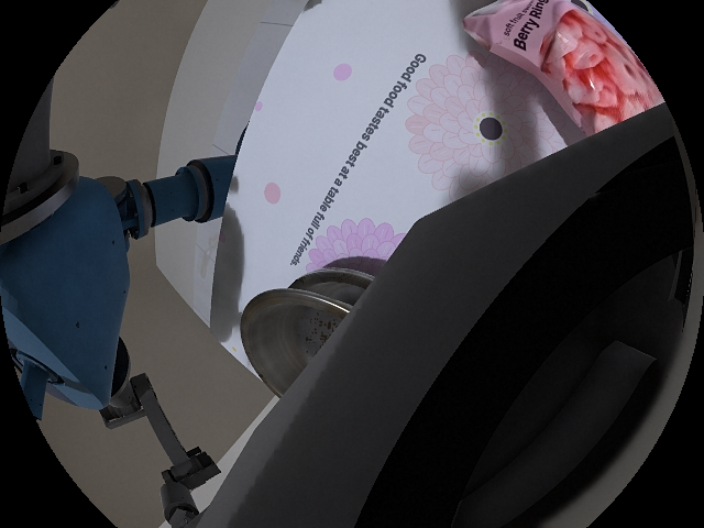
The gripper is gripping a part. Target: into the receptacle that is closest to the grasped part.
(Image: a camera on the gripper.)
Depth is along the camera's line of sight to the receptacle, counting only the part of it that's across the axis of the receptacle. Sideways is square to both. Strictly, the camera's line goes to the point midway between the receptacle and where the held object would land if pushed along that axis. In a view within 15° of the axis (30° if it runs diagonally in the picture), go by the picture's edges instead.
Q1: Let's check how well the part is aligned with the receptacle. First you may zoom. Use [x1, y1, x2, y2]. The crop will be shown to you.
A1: [210, 240, 450, 480]
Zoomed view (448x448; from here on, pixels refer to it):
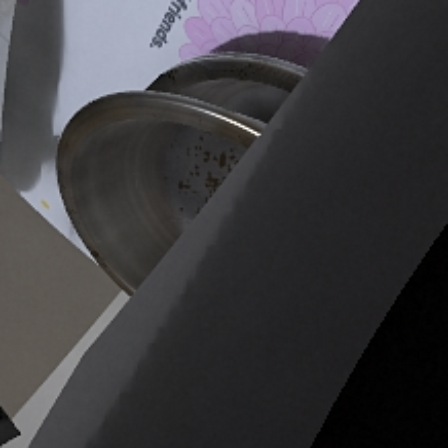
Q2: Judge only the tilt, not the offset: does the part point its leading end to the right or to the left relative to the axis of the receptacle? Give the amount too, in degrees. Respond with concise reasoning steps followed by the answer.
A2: Leading end at (246, 197)
10 mm back along its center line: (238, 208)
If it were straight, that would be at (238, 208)
The difference has a component of 0.1 px to the right
At about 1.83 px/mm, that's 0.1 / 1.83 = 0.1 mm
Its back end leans asin(0.1 / 10) = 1° that way, so its leading end points to the left
Answer: left, 1°
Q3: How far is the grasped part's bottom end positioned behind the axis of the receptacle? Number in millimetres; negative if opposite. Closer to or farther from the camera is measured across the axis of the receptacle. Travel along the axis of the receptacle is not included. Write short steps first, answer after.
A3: Leading end at (246, 197), receptacle at (257, 203)
Gap along the axis ≈ 7.2 mm
Pushed straight in, it lands at (251, 189)
Its miss has a component of 8.5 px toward the viewer
Scale that way ≈ 1.13 px/mm
Offset = 8.5 / 1.13 = 7.5 mm
Answer: -7.5
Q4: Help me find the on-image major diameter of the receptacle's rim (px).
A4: 275 px
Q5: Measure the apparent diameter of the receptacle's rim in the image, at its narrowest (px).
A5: 188 px
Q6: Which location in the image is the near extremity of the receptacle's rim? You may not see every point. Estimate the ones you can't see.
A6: (320, 106)
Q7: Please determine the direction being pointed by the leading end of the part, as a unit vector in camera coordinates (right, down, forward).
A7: [0.38, -0.38, 0.85]
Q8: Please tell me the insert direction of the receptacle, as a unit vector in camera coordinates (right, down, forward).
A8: [0.38, -0.38, 0.84]
